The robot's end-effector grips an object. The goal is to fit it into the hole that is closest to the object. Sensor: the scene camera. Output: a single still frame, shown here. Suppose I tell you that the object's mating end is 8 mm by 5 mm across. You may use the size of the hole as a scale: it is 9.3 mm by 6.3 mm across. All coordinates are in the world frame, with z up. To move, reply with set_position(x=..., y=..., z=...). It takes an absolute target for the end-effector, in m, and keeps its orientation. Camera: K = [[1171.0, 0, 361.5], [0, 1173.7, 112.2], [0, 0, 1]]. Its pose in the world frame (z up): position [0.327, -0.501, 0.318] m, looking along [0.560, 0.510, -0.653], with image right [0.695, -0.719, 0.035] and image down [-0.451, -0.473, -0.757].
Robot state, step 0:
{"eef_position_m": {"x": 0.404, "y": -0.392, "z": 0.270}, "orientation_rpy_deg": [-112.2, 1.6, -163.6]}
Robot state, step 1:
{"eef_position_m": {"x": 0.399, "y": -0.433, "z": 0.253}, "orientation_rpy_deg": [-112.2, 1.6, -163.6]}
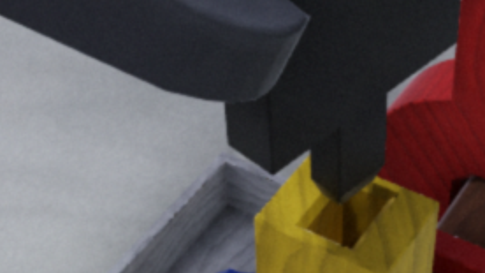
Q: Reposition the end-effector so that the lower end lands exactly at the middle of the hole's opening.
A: set_position(x=0.399, y=-0.433, z=0.250)

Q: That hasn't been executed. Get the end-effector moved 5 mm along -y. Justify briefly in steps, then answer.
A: Now at {"x": 0.399, "y": -0.433, "z": 0.253}
Move by {"x": 0.000, "y": -0.005, "z": 0.000}
x: 0.399 + 0.000 = 0.399
y: -0.433 - 0.005 = -0.438
z: 0.253 + 0.000 = 0.253
So: set_position(x=0.399, y=-0.438, z=0.253)
